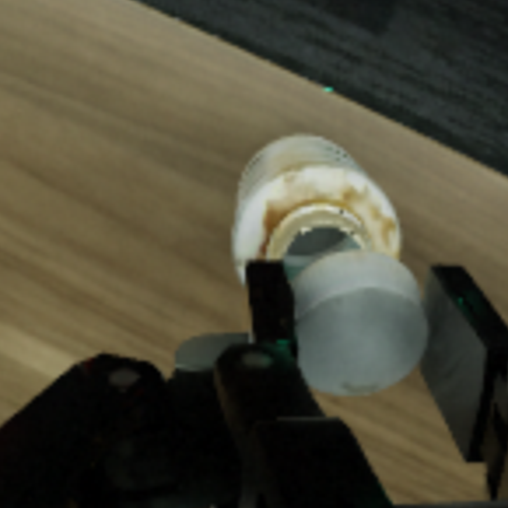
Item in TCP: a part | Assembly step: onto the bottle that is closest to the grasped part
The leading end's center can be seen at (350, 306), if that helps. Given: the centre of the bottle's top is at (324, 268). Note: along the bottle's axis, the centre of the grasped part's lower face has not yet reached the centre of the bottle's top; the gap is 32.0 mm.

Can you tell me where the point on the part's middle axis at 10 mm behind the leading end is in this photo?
(358, 340)

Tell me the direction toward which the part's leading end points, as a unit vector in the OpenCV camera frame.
[-0.02, -0.51, 0.86]

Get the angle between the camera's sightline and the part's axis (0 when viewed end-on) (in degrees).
40°

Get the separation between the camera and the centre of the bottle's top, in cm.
20.5 cm

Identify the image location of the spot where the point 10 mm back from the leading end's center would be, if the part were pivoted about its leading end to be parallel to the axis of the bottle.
(355, 322)

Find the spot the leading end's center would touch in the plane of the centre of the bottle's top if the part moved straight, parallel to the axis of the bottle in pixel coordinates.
(336, 265)

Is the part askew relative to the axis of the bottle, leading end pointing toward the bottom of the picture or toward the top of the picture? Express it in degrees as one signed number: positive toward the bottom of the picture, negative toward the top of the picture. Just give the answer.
-22

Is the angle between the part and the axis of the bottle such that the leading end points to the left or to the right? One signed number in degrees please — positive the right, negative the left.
-4
